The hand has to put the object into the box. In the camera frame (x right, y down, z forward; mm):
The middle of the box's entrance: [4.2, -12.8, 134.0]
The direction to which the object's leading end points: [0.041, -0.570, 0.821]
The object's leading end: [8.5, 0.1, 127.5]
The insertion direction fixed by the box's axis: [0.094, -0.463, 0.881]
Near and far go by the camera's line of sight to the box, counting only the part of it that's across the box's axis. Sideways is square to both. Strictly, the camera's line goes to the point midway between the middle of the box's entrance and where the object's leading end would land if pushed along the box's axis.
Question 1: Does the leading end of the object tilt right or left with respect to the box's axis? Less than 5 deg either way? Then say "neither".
neither

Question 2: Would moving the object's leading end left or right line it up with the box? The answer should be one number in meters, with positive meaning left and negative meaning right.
0.0061

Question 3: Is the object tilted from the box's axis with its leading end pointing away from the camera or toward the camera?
toward

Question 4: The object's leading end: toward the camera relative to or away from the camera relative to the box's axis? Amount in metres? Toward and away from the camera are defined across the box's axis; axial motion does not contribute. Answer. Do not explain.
away, 0.0079 m
